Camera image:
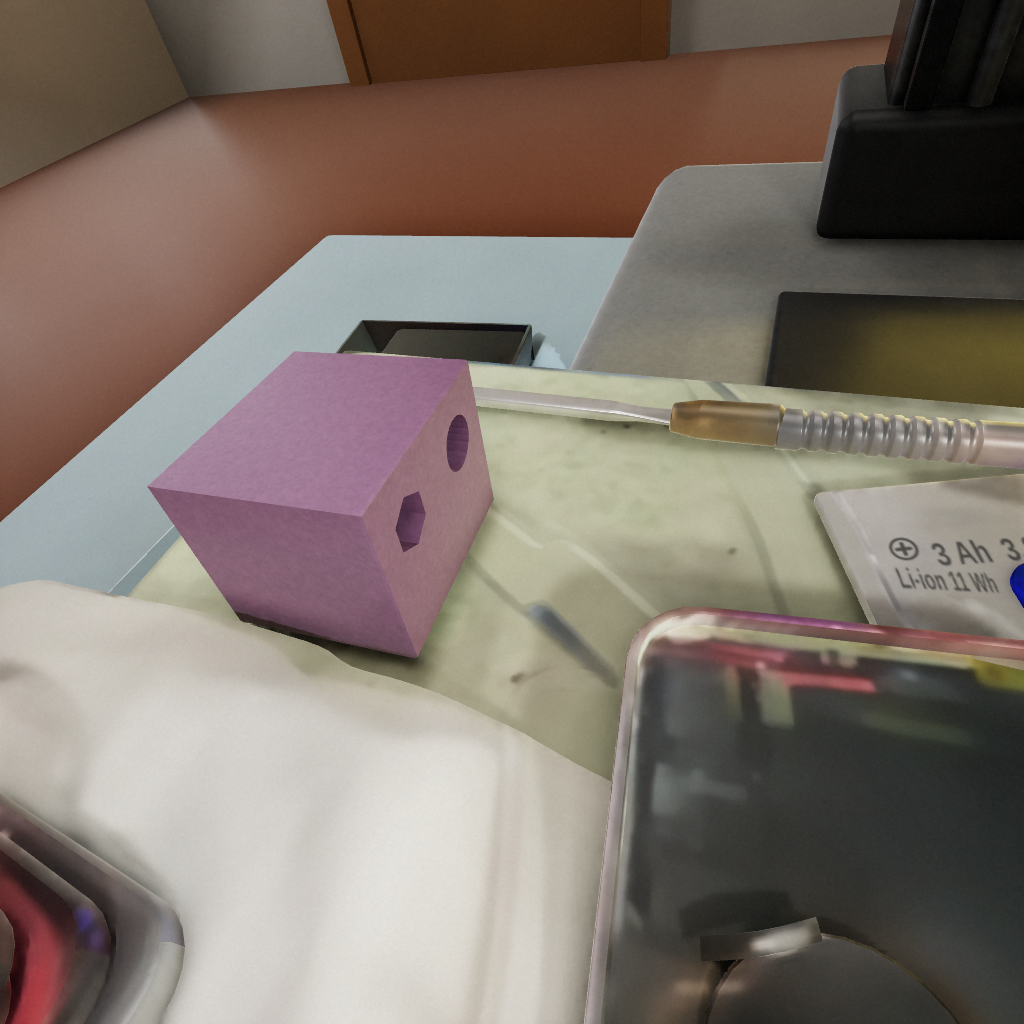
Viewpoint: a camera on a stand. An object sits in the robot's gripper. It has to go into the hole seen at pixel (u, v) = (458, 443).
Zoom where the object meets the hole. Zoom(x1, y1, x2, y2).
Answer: zoom(370, 150, 850, 630)
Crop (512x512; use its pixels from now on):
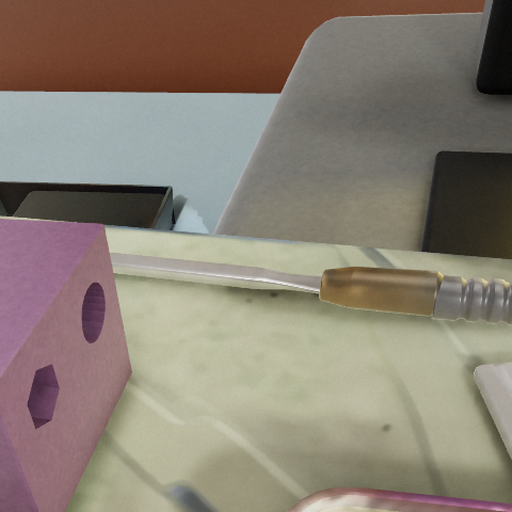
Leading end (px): x=321, y=284
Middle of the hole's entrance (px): x=93, y=312
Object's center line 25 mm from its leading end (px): x=467, y=295
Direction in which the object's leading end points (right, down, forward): [-0.94, -0.12, 0.31]
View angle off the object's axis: 85 degrees
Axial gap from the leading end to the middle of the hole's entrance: 42.5 mm
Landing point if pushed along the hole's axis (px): x=110, y=269
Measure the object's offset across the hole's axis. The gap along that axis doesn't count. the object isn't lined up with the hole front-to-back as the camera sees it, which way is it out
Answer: back, away from the camera
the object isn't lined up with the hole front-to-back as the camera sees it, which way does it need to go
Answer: forward, toward the camera
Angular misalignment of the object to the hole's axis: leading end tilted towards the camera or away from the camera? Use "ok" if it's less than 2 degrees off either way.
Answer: ok
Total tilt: 1 degree
